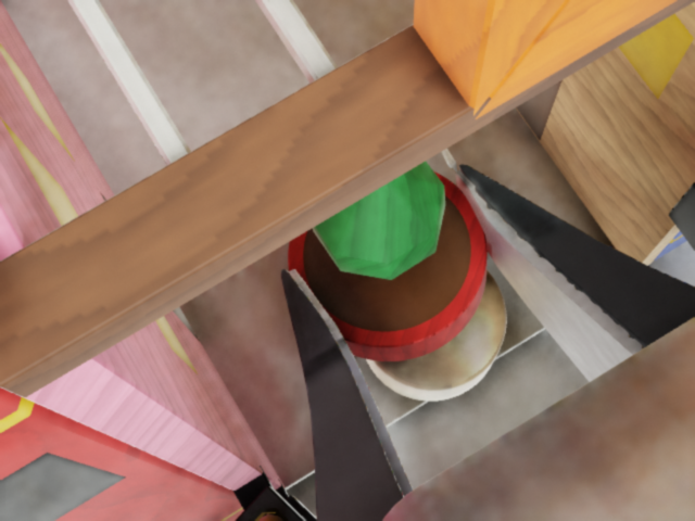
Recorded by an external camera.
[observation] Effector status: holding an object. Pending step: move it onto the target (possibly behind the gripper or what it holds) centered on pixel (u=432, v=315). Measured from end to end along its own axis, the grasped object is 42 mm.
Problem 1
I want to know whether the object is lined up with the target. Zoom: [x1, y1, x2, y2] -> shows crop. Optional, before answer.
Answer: [180, 100, 560, 480]
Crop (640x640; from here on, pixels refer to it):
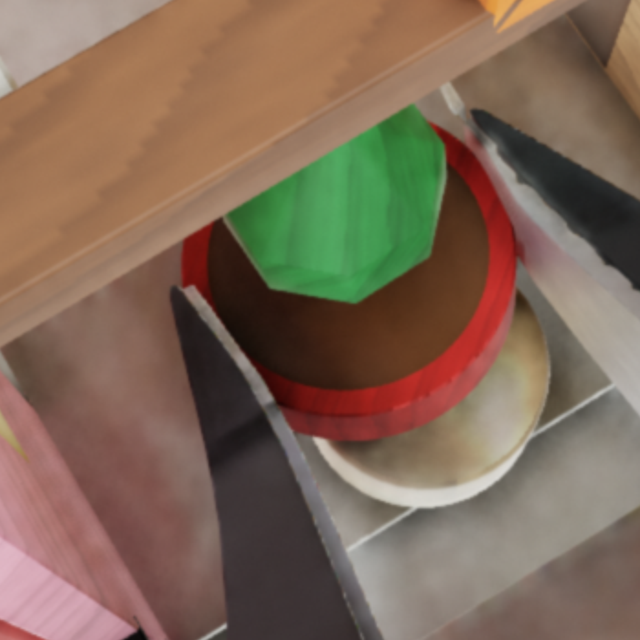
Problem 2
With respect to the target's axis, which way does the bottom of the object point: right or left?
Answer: right
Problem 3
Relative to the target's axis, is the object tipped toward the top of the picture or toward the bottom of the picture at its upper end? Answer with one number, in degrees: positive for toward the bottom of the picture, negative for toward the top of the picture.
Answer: -6
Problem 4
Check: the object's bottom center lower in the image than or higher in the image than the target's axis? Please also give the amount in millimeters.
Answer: 8.2 mm higher
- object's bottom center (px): [353, 285]
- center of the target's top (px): [425, 362]
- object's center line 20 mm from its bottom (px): [339, 221]
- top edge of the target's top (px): [422, 243]
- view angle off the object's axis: 21 degrees
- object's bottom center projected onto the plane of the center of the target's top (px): [353, 296]
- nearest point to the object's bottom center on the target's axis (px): [426, 353]
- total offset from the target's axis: 11.8 mm
